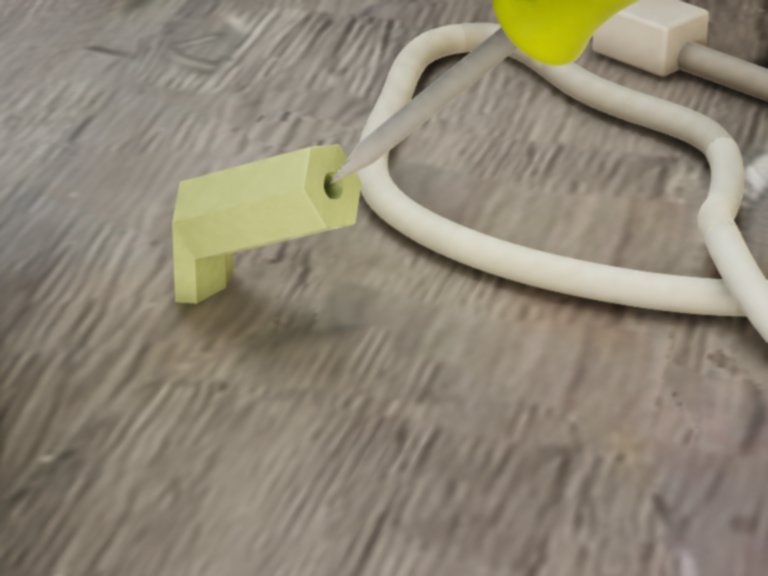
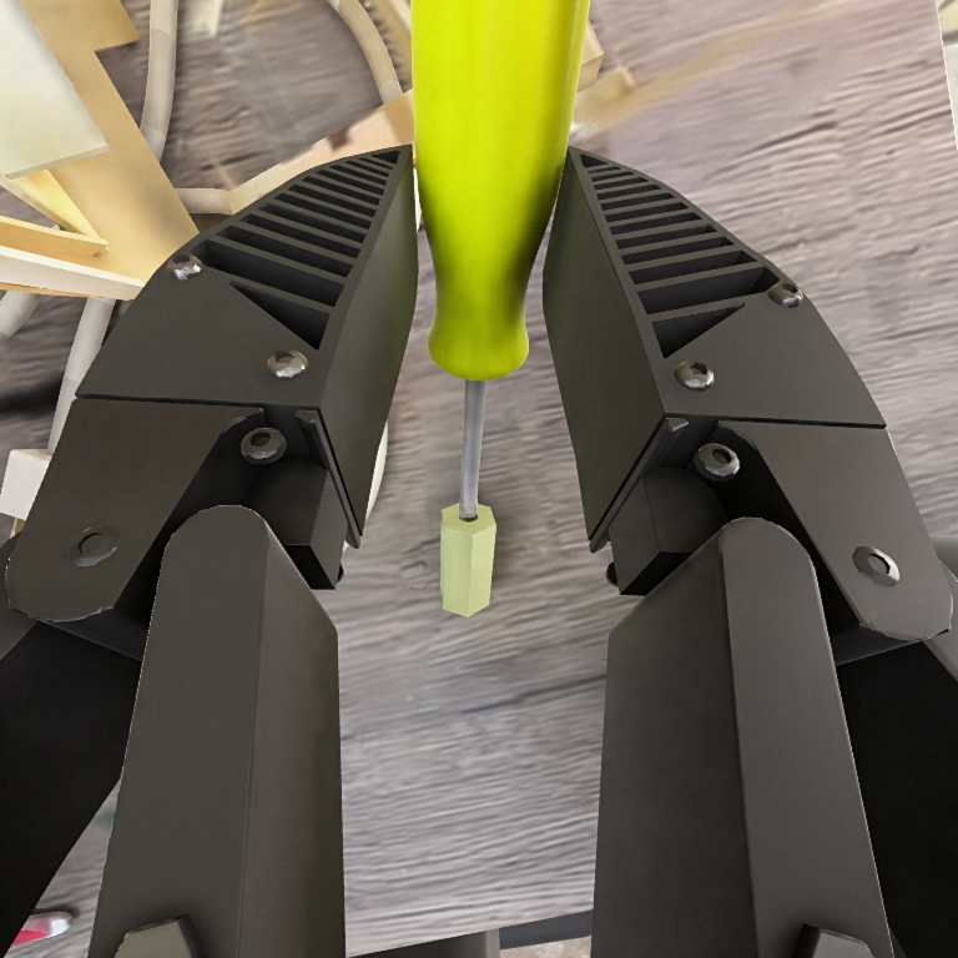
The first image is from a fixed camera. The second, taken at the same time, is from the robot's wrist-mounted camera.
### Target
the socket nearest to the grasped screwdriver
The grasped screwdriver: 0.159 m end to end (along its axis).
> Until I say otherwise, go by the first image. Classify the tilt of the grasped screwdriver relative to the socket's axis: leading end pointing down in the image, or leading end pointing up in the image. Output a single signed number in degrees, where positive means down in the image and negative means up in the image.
18
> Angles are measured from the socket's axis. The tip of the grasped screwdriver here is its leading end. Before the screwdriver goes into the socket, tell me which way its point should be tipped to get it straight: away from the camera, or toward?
Toward
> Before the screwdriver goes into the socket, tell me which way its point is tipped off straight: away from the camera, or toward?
Away
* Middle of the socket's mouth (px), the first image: (333, 185)
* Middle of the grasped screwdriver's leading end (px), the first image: (335, 177)
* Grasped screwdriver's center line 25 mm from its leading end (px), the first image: (400, 125)
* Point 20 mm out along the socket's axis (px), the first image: (400, 168)
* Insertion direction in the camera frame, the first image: [-0.78, 0.17, 0.61]
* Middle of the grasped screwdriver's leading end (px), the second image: (467, 516)
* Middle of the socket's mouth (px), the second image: (468, 516)
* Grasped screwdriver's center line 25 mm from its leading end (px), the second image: (470, 472)
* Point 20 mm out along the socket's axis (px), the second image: (470, 470)
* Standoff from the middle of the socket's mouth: 1 mm
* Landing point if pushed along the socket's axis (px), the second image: (467, 519)
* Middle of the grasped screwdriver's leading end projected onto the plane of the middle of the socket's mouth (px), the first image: (331, 178)
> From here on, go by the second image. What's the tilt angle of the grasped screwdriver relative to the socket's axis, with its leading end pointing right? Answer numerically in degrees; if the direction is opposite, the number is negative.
-1
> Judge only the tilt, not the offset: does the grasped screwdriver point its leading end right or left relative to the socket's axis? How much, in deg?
1° left
